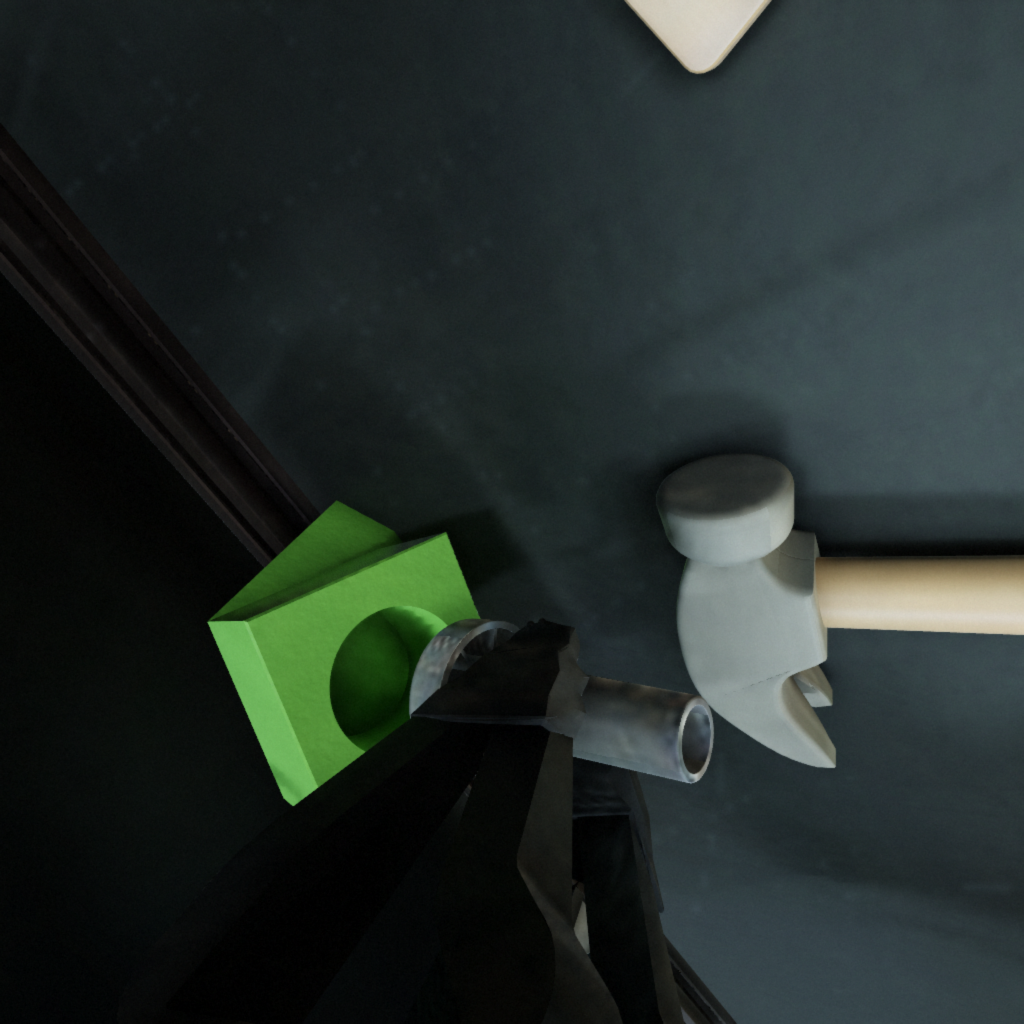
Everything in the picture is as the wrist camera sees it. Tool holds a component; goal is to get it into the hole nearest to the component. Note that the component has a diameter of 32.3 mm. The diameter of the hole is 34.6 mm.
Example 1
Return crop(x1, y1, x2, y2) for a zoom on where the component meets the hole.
crop(180, 414, 790, 1024)
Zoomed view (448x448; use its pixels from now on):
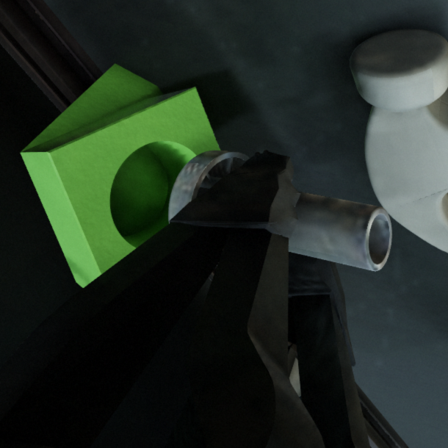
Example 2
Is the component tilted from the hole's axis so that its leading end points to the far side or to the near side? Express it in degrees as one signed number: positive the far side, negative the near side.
-15
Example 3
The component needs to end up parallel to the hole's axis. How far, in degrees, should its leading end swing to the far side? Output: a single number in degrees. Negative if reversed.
15
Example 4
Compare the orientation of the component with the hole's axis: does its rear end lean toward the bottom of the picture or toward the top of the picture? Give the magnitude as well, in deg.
Down, 1°
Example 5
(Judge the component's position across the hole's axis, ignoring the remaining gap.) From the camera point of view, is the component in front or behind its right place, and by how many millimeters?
Behind, 8.1 mm
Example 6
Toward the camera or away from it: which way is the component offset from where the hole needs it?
Away
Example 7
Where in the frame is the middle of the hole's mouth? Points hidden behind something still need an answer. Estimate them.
[163, 195]
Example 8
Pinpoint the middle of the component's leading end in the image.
[206, 202]
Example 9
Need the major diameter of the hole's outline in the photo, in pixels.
113 px
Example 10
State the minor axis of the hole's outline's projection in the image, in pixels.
98 px
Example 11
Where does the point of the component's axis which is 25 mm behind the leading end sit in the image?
[271, 216]
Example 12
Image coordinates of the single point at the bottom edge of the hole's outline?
[151, 252]
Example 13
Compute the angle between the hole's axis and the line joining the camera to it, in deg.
25°
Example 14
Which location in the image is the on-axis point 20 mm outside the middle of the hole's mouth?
[192, 200]
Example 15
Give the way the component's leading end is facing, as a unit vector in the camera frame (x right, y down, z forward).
[-0.75, 0.04, 0.66]
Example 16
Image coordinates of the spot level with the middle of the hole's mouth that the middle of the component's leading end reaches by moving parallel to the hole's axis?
[185, 199]
